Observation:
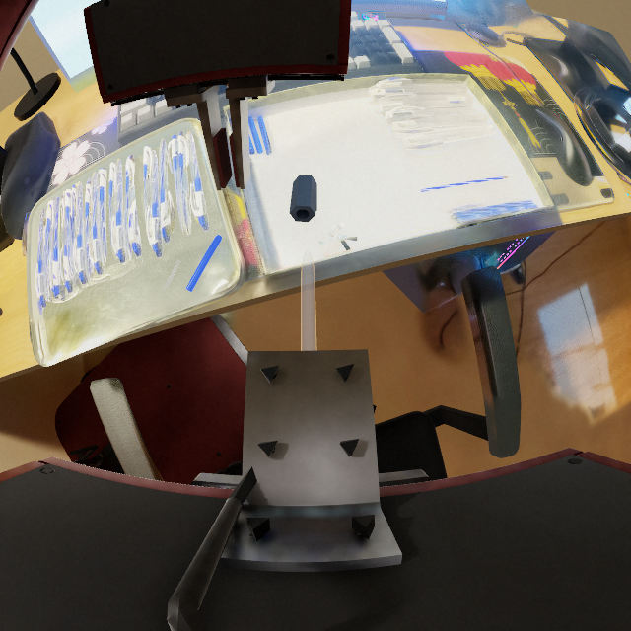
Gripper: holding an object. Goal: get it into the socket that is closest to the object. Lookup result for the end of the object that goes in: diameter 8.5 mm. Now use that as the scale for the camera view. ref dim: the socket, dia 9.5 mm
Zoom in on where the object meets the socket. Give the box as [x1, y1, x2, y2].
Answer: [250, 180, 370, 300]
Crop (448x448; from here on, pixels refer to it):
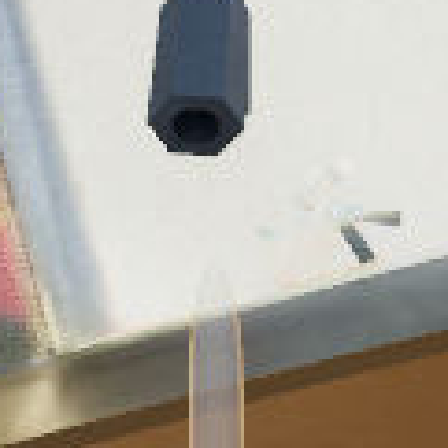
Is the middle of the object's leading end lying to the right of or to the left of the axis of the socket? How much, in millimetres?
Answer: Right, 5.2 mm
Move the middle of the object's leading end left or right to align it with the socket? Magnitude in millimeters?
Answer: Left, 5.2 mm
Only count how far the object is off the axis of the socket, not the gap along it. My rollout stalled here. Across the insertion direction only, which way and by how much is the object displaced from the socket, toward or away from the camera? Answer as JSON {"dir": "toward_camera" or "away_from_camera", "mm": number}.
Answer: {"dir": "away_from_camera", "mm": 1.7}
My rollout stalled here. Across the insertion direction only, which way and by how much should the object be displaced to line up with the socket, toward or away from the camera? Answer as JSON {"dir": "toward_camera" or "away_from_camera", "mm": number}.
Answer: {"dir": "toward_camera", "mm": 1.7}
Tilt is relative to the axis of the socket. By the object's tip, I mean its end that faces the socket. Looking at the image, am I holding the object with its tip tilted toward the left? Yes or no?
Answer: Yes
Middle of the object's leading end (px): (214, 268)
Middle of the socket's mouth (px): (195, 126)
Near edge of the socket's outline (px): (196, 108)
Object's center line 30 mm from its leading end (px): (216, 416)
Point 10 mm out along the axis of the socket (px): (192, 164)
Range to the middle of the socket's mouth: 22.6 cm
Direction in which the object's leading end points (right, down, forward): [-0.02, -0.89, 0.45]
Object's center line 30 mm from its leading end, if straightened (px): (206, 417)
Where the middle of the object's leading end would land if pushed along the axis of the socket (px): (222, 134)
